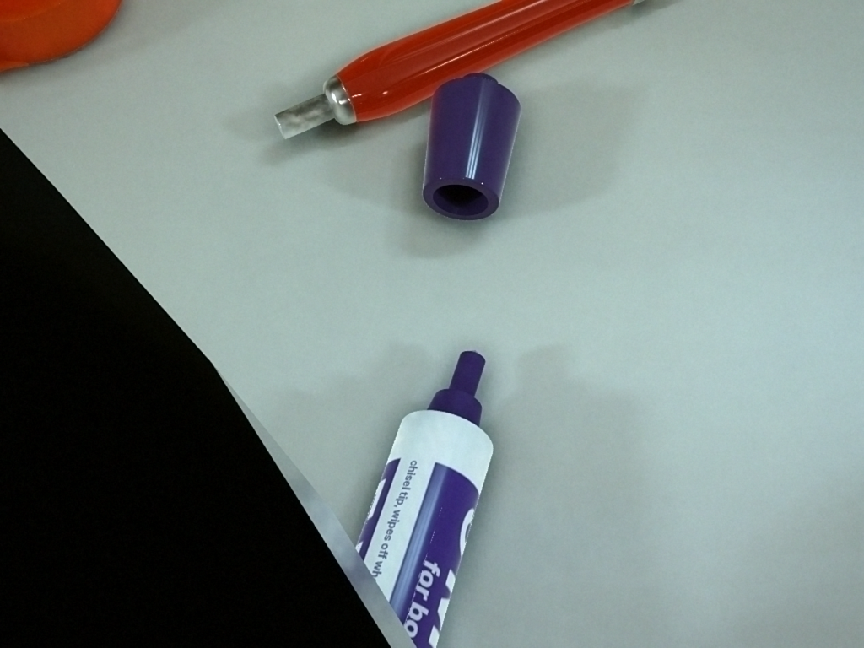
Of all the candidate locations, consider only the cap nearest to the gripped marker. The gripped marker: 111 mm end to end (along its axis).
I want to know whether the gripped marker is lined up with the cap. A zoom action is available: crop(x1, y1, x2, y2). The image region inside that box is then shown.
crop(360, 120, 770, 530)
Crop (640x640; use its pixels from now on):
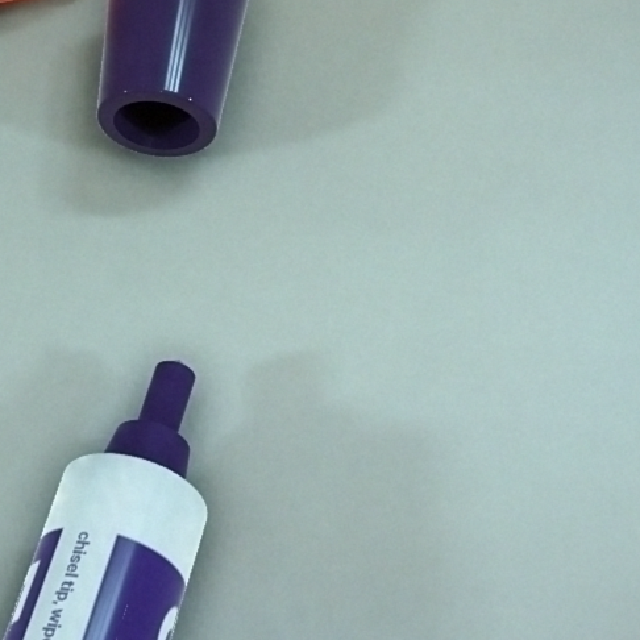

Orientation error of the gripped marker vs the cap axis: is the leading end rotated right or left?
right

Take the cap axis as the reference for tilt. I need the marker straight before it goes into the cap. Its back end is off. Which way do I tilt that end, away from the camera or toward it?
Away from the camera.

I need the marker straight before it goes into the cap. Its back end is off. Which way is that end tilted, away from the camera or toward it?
Toward the camera.

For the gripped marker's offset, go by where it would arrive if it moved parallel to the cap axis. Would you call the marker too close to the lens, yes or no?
No

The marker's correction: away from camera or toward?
Toward the camera.
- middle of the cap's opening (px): (156, 125)
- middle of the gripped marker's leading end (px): (179, 359)
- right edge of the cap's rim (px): (199, 132)
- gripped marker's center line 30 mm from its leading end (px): (108, 577)
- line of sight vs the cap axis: 58 degrees
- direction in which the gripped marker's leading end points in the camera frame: [0.29, -0.78, 0.56]
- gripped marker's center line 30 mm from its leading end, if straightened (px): (143, 602)
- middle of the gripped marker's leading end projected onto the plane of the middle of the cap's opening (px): (212, 138)
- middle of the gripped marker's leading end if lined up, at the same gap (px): (119, 346)
